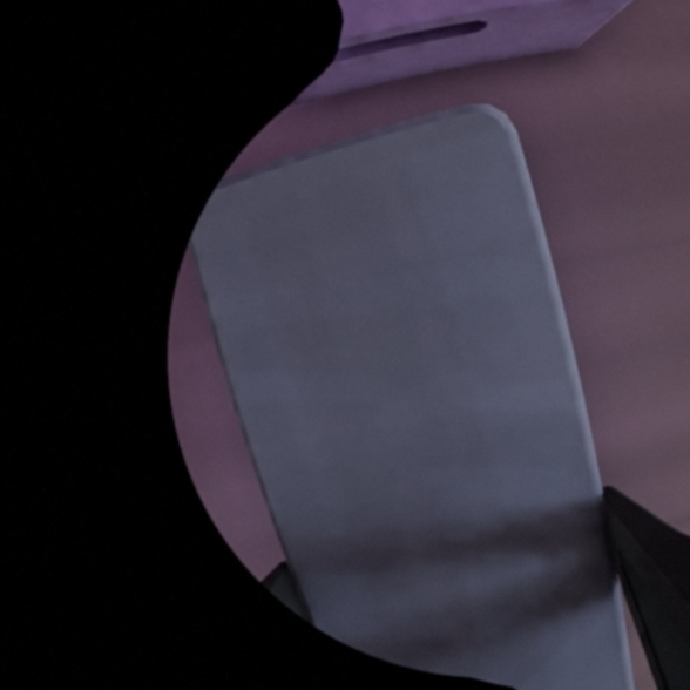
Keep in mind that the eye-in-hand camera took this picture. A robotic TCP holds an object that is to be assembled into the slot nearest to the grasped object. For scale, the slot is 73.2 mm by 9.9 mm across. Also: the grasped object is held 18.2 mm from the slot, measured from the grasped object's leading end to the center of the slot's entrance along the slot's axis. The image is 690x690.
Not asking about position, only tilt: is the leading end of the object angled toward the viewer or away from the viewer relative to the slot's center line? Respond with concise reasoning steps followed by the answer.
If it were straight, the object would be seen about 83° from end-on
It's seen about 76° from end-on
Its back end leans 83 - 76 = 7° toward the viewer, so its leading end points away from the viewer
So: Away

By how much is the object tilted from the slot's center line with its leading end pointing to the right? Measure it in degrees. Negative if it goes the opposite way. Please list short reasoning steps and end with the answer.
Leading end at [334, 143]
50 mm back along its center line: [397, 377]
If it were straight, that would be at [390, 373]
The difference has a component of 5.6 px to the right
At about 4.76 px/mm, that's 5.6 / 4.76 = 1.2 mm
Its back end leans asin(1.2 / 50) = 1° that way, so its leading end points to the left
So: -1

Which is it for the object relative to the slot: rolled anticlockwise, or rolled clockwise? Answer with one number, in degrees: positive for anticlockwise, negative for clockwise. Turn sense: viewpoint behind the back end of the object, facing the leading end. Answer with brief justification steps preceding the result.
Across its leading end, its midline runs from [194, 191] to [488, 101]
Matched to the slot, that would run from [190, 189] to [487, 104]
So it's rolled about 5° anticlockwise
So: 5
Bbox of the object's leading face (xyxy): [188, 96, 488, 192]
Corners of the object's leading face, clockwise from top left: [188, 189], [488, 96], [487, 105], [201, 192]
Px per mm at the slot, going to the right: 4.8
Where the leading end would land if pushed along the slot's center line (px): [315, 61]
